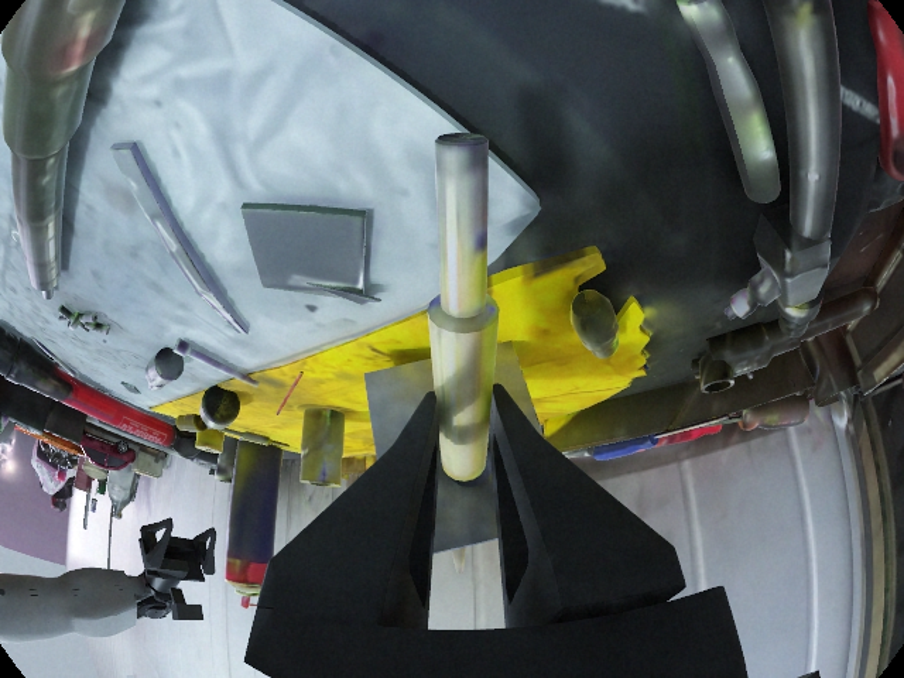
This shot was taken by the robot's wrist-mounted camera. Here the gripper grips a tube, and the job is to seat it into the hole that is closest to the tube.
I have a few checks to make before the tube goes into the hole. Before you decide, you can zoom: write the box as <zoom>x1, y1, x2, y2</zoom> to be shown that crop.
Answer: <zoom>390, 350, 560, 520</zoom>
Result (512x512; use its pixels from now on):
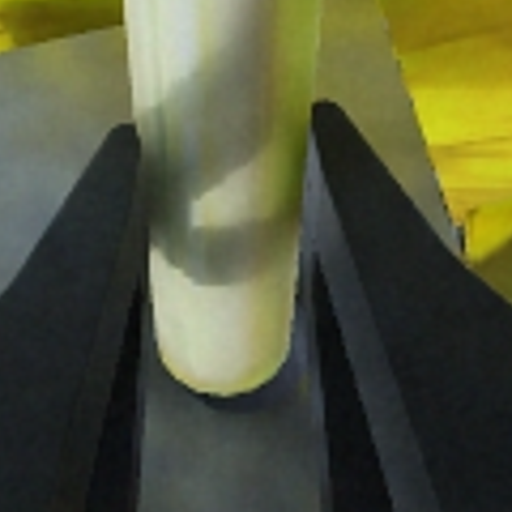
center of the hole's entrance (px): [240, 343]
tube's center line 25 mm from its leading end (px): [224, 235]
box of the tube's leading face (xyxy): [156, 281, 290, 397]
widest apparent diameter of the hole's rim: 145 px
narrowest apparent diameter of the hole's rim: 137 px
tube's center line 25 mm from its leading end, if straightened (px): [220, 299]
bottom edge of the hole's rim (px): [241, 414]

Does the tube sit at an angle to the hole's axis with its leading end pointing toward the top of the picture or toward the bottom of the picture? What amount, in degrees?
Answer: 18° down

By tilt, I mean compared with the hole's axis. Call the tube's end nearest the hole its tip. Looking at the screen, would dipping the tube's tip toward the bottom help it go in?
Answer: No

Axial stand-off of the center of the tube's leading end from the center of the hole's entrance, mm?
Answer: Hard to tell when looking along the axis: roughly 0 to 11 mm. A look from the side would settle it.
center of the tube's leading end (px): [223, 337]

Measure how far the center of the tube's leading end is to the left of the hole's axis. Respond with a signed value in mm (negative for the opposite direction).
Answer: 2.1
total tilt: 18°
